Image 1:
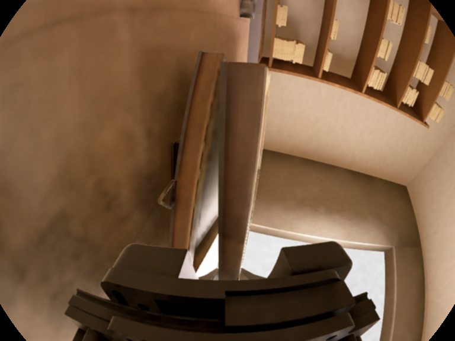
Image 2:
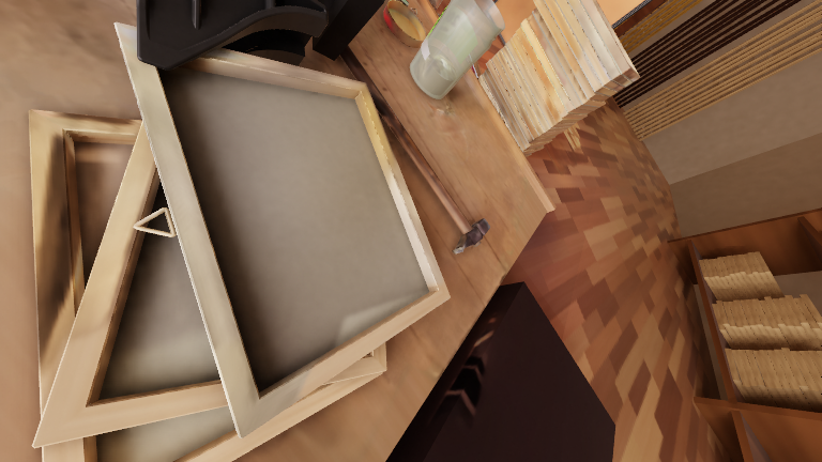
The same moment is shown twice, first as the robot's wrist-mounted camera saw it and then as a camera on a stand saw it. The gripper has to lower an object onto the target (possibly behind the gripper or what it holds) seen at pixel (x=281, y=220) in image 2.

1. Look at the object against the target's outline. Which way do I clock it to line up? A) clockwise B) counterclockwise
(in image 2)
A

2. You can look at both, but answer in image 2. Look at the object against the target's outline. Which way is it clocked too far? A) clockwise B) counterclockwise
B

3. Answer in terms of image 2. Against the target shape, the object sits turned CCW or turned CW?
CCW

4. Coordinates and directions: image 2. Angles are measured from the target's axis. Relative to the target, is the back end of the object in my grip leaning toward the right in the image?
Yes

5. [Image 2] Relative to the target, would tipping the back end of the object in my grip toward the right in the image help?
No

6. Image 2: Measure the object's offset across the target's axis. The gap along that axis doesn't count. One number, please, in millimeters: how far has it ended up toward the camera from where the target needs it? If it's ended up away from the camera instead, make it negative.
-15.6 mm

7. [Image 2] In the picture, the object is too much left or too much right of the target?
Too much right

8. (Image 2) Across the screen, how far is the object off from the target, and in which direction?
11.9 mm to the right
